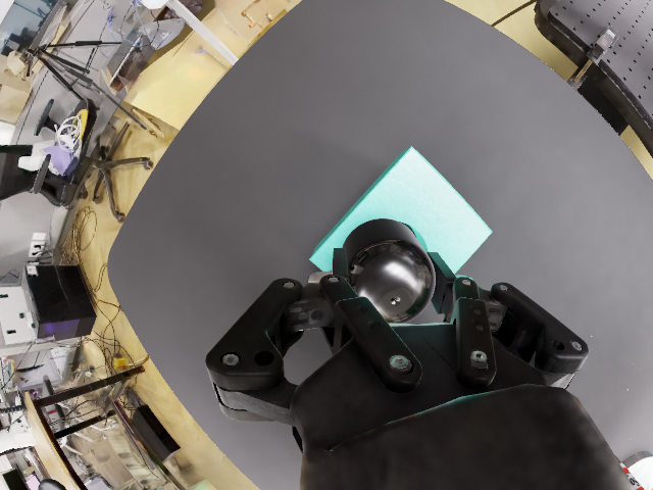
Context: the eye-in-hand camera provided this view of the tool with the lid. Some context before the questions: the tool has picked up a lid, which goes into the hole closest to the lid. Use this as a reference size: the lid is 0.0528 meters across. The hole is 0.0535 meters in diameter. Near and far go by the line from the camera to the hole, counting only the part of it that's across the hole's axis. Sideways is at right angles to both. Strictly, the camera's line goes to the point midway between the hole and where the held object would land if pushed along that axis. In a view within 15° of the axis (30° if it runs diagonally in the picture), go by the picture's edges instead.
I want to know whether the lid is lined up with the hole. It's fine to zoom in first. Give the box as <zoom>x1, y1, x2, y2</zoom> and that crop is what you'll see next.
<zoom>290, 180, 470, 360</zoom>
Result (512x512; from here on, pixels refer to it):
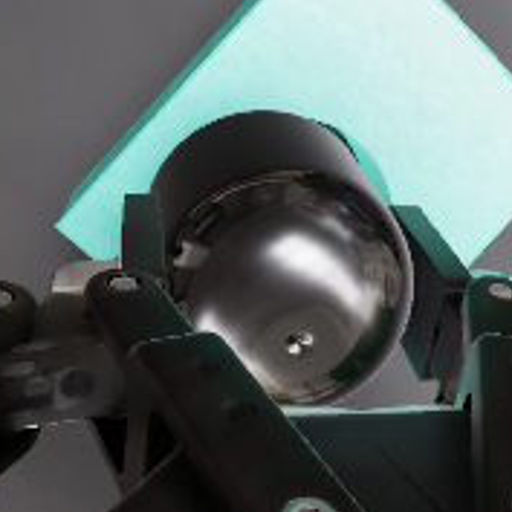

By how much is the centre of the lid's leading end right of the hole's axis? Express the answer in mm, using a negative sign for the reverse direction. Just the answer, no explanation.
-5.3

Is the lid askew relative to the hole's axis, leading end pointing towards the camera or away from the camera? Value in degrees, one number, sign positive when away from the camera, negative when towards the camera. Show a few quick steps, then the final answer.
If it were straight, the lid would be seen about 16° from end-on
It's seen about 26° from end-on
Its back end leans 26 - 16 = 10° away from the camera, so its leading end points towards the camera
Final answer: -10

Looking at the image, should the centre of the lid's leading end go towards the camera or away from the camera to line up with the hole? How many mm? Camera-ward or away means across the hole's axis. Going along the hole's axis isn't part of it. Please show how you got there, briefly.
Leading end at (257, 218), hole at (286, 227)
Gap along the axis ≈ 5.9 mm
Pushed straight in, it lands at (255, 212)
Its miss has a component of 27.0 px towards the camera
Scale that way ≈ 4.0 px/mm
Offset = 27.0 / 4.0 = 6.8 mm
Final answer: away, 6.8 mm

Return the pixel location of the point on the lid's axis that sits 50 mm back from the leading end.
(296, 336)

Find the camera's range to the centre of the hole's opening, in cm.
19.6 cm
